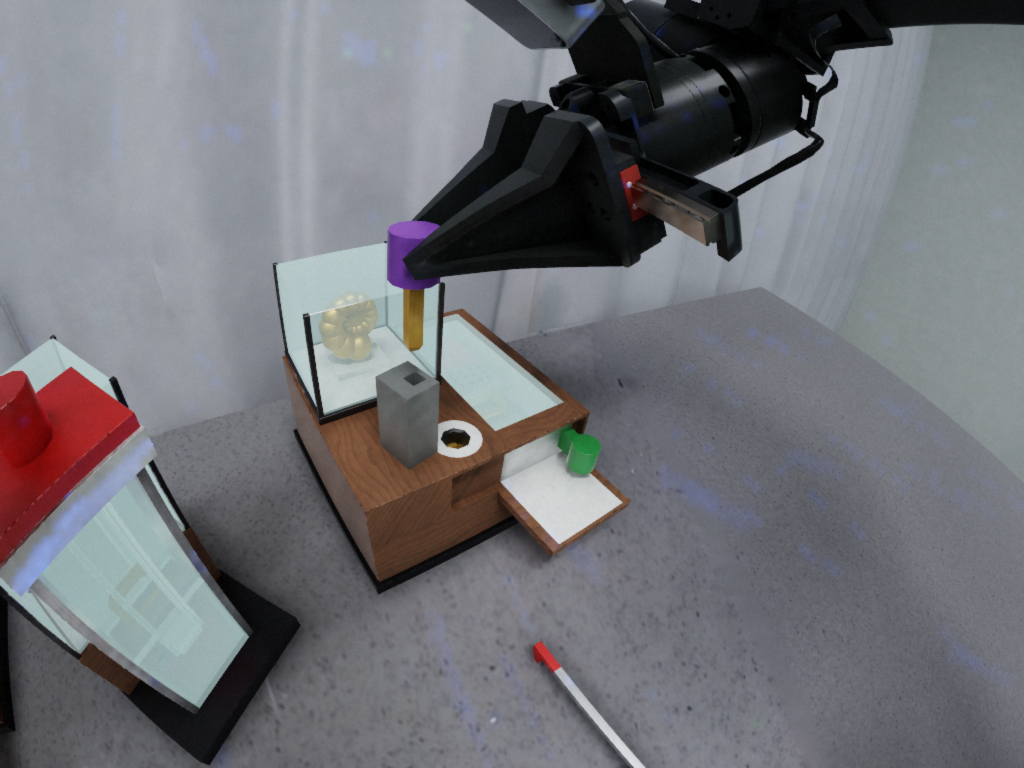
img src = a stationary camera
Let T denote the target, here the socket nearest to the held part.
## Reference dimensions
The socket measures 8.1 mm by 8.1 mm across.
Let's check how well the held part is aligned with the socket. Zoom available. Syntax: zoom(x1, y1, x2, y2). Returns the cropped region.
zoom(350, 300, 470, 420)
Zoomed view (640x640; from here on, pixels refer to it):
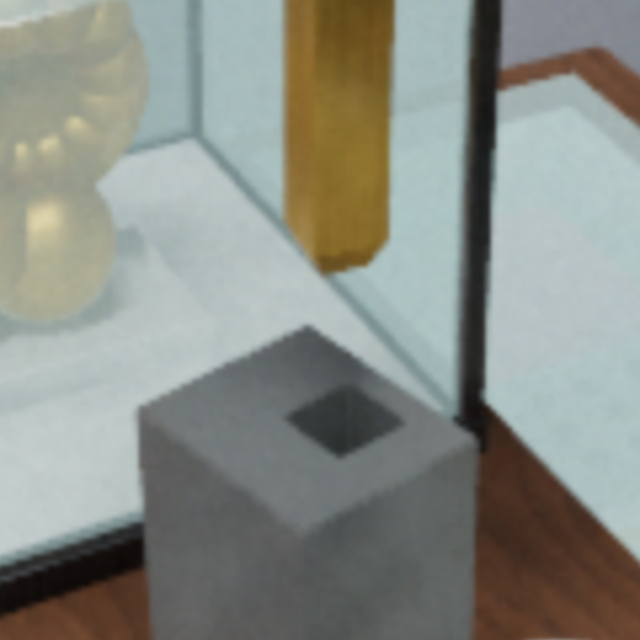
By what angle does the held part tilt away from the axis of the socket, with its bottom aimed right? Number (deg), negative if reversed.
0
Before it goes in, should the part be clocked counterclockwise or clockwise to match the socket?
counterclockwise
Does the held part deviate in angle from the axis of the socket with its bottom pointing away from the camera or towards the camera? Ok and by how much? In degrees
0 deg
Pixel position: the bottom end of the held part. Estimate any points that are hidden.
(336, 259)
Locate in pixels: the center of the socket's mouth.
(344, 420)
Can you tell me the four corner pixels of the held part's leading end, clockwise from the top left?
(292, 250), (353, 236), (379, 269), (318, 284)
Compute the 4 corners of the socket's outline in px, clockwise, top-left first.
(280, 417), (348, 382), (407, 422), (339, 459)
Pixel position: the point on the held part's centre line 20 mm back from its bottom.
(338, 53)
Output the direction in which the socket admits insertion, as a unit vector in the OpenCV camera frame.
[-0.12, 0.80, 0.59]
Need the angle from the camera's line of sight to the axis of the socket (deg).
53 deg
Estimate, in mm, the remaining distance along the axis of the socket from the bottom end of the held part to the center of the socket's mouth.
17.0 mm
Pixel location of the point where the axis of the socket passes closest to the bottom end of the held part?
(344, 260)
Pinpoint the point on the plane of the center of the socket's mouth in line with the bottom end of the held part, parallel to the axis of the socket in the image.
(336, 419)
